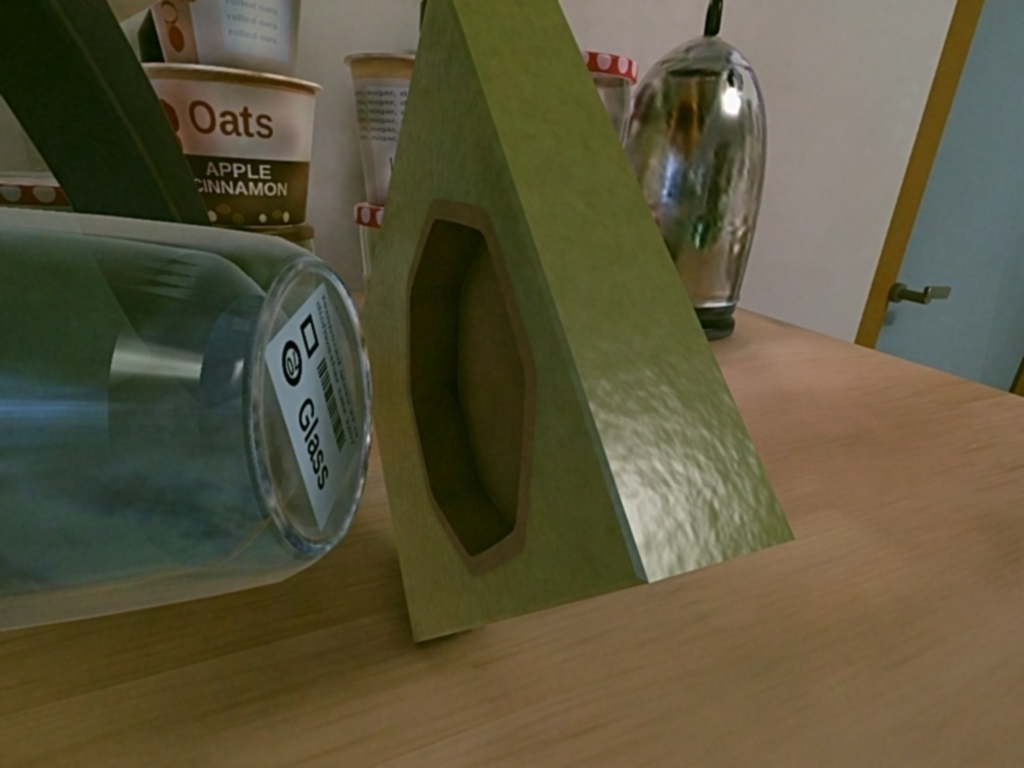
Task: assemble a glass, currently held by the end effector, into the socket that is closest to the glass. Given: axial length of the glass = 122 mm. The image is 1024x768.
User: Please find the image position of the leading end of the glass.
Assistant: (331,402)
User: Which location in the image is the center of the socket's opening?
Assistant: (452,387)
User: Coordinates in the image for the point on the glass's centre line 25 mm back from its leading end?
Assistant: (182,408)
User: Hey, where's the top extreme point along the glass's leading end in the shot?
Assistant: (324,255)
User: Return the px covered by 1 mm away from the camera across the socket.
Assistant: 1.8
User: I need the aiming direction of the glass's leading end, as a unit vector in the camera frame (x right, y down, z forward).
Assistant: [1.00, -0.04, -0.05]
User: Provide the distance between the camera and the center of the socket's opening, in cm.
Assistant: 10.0 cm
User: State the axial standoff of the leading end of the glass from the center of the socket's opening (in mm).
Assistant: 20.6 mm
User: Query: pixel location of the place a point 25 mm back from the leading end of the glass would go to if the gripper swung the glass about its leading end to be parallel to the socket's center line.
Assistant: (152,420)
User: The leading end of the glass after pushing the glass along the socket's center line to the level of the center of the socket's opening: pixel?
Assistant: (451,389)
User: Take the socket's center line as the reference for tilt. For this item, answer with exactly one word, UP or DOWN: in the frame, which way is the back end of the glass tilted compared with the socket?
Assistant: UP
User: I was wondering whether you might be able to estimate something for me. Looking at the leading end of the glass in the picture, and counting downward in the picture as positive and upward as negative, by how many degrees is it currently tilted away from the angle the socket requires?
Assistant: +3°
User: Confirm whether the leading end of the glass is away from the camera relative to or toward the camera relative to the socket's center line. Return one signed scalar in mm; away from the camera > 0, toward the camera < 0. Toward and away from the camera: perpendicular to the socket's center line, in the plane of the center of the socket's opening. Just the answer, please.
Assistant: 0.6
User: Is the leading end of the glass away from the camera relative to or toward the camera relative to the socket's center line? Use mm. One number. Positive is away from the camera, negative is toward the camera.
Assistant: 0.6
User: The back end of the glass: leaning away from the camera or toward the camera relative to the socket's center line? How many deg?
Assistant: Away, 27°
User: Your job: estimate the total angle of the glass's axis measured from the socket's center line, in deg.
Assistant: 27°
